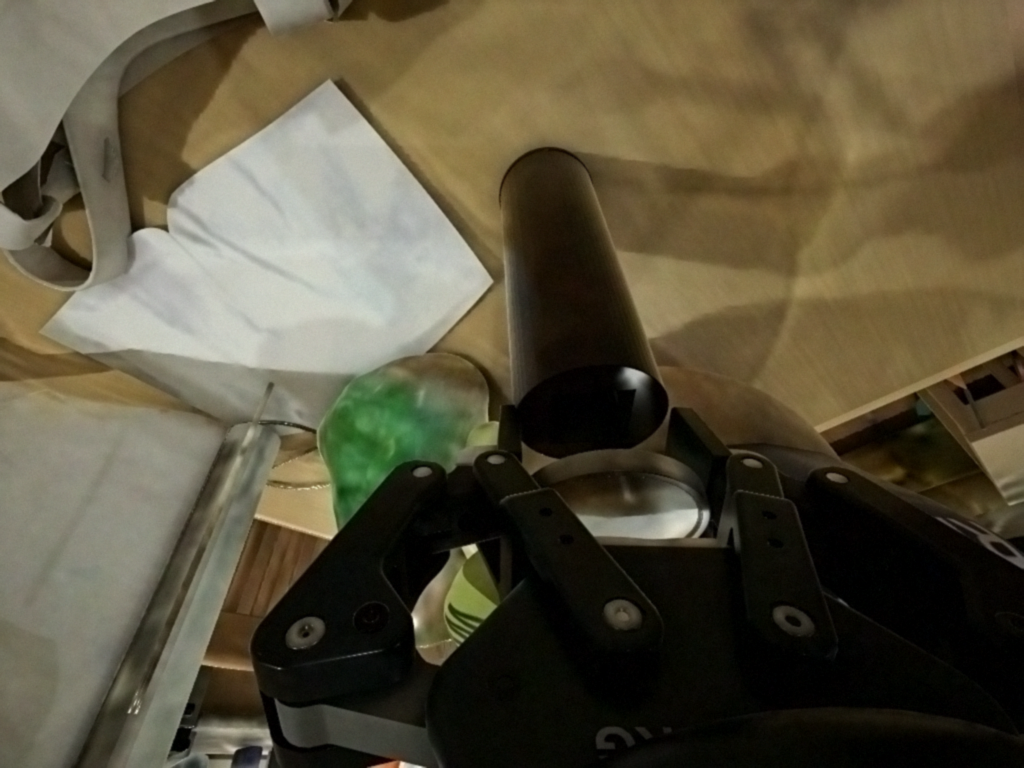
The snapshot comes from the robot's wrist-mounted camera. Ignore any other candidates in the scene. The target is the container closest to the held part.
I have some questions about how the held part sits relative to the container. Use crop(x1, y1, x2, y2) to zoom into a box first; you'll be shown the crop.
crop(410, 300, 770, 660)
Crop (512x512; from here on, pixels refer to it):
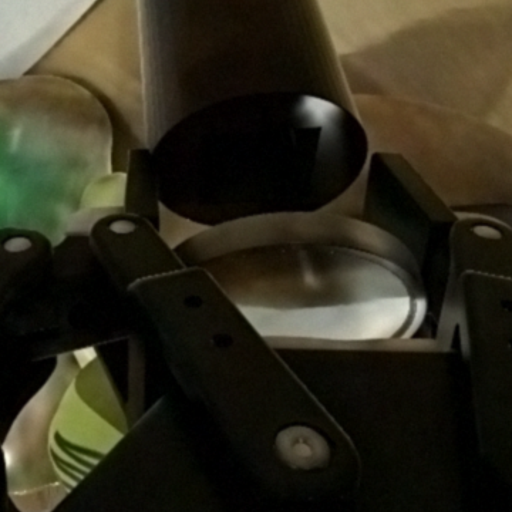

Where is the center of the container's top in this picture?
x=256, y=168

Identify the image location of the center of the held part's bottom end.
x=280, y=291

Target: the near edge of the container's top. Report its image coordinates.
x=242, y=94

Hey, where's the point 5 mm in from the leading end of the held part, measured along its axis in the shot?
x=283, y=312

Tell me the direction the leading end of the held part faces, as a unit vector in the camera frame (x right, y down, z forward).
[0.03, -0.71, 0.71]

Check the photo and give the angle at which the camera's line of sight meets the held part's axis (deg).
60

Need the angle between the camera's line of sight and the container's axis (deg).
53

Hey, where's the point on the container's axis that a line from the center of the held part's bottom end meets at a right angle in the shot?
x=281, y=292

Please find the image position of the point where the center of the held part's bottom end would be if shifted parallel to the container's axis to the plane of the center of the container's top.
x=255, y=166

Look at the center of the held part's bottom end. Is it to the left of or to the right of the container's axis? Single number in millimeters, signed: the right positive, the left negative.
-0.2

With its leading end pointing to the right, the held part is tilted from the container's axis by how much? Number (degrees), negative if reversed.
3

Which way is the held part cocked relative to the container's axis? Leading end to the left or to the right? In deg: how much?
3° right

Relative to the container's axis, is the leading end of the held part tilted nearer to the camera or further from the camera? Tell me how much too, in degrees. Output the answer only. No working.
4° further
